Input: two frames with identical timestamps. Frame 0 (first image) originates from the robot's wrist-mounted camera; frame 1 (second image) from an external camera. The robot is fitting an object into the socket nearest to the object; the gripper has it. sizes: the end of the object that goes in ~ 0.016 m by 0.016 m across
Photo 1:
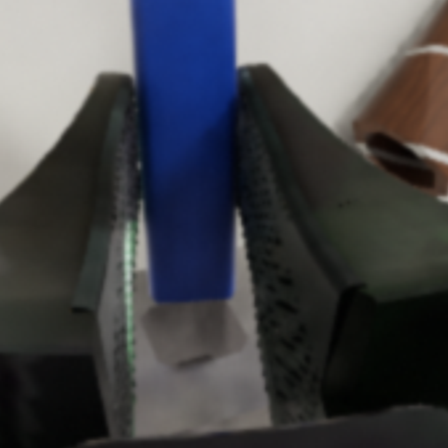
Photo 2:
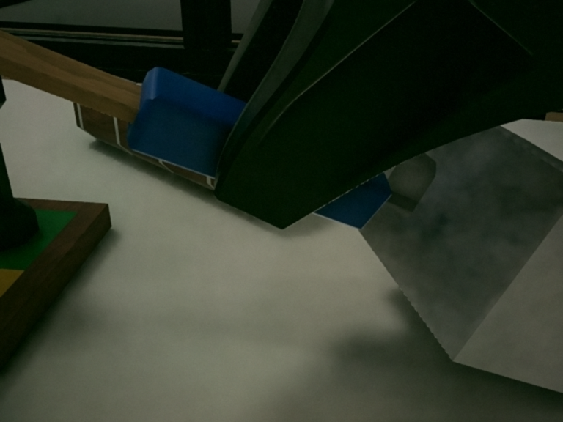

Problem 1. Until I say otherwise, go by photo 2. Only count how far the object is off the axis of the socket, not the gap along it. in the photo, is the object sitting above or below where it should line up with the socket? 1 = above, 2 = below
2
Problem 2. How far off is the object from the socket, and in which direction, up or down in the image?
7 mm down
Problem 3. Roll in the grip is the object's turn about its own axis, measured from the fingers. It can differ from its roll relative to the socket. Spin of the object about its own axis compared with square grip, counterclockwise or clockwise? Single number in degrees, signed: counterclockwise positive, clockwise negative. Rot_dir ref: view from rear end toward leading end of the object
0
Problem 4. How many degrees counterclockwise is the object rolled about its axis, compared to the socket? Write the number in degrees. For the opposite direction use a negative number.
-16
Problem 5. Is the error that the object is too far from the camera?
Yes
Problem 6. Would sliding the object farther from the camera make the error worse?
Yes
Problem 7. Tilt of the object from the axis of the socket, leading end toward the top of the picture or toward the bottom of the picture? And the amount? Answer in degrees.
1 degree up
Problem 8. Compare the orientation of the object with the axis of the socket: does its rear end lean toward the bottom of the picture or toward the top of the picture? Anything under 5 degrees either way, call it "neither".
neither
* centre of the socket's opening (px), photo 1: (193, 329)
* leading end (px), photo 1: (191, 282)
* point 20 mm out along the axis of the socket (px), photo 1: (192, 253)
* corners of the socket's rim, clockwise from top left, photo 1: (136, 310), (220, 290), (254, 347), (162, 372)
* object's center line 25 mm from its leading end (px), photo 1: (187, 180)
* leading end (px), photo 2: (373, 196)
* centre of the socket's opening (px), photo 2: (407, 181)
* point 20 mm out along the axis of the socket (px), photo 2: (345, 154)
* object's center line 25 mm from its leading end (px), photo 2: (293, 165)
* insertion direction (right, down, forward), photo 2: [0.85, 0.32, 0.41]
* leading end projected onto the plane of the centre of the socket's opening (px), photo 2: (388, 202)
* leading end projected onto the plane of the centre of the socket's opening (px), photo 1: (191, 300)
